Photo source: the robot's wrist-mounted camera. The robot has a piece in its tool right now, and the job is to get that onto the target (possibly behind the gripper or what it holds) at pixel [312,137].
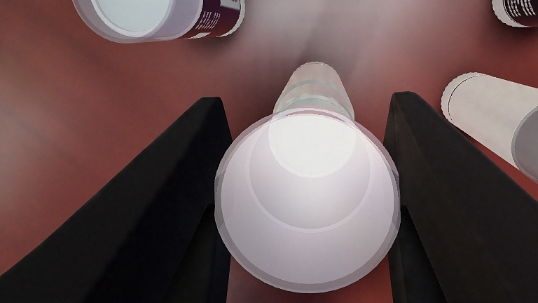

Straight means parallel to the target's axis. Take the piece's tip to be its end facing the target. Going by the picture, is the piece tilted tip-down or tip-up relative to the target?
tip-down
